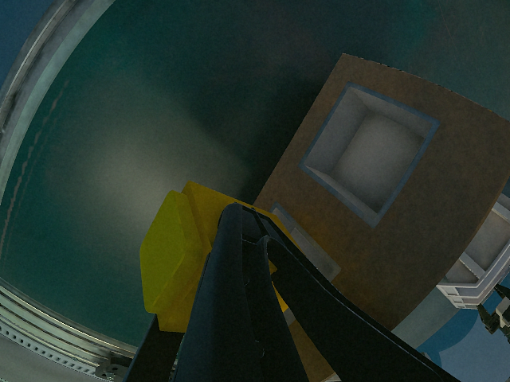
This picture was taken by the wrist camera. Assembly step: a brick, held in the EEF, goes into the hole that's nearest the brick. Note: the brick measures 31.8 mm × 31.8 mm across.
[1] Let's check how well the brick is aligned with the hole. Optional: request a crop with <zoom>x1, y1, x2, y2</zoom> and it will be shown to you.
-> <zoom>80, 82, 380, 382</zoom>
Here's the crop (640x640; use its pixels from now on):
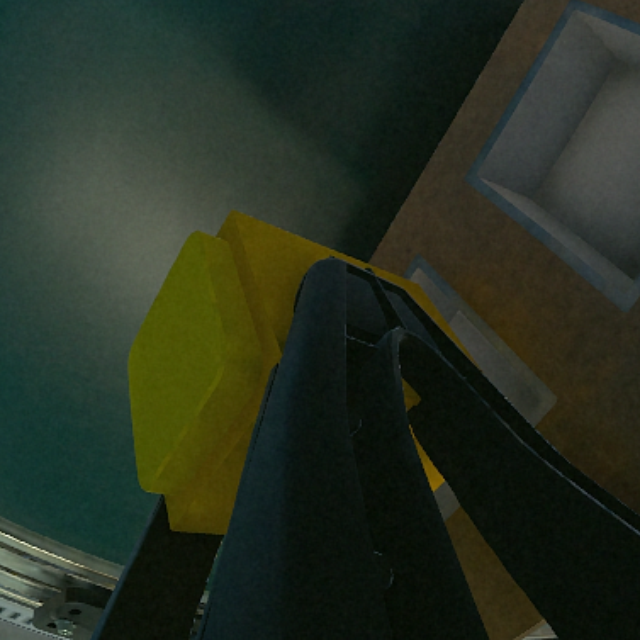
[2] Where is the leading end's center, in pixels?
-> (404, 407)
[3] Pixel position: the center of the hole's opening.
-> (421, 399)
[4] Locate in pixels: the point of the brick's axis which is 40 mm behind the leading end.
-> (185, 363)
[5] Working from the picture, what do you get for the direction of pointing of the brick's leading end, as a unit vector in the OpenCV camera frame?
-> [0.73, 0.33, 0.59]
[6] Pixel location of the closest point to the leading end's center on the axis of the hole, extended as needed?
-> (383, 402)
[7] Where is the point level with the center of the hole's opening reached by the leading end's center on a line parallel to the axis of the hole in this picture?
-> (442, 403)
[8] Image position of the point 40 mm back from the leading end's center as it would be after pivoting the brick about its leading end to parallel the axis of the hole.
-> (185, 419)
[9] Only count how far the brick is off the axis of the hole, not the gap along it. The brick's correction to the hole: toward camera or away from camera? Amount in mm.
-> Away from camera, 5.0 mm.
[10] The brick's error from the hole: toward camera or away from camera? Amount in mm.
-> Toward camera, 5.0 mm.
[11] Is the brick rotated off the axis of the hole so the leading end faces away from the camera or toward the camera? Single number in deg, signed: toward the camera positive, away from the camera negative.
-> 1
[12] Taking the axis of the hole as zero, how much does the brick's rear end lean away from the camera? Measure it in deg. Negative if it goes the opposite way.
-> 1
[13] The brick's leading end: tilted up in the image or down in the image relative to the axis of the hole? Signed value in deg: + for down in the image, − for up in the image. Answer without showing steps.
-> 10
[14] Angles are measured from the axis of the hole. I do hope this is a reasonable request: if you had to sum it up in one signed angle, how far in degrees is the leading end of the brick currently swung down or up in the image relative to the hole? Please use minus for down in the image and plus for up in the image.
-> -10°
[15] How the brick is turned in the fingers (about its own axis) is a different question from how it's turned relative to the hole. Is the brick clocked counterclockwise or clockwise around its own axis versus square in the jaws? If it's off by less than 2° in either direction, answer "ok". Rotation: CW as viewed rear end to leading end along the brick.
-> Counterclockwise
